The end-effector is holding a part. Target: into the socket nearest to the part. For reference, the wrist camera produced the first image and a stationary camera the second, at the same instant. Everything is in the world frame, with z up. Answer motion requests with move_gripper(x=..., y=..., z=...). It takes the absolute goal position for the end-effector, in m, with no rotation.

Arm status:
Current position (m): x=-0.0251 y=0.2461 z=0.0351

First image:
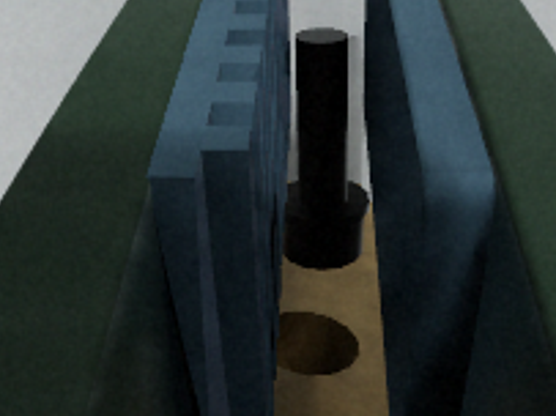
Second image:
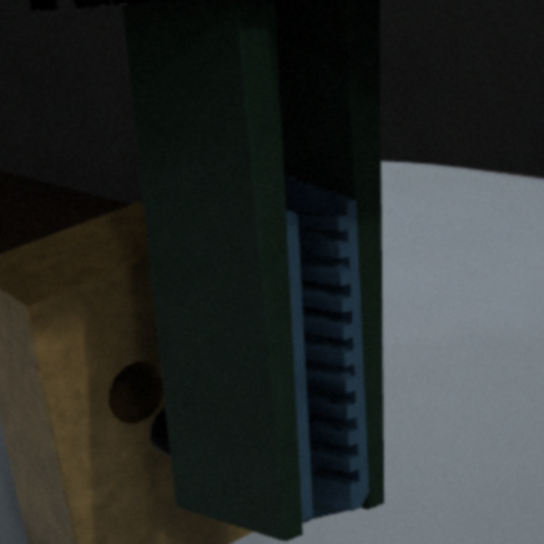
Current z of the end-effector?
0.0351 m
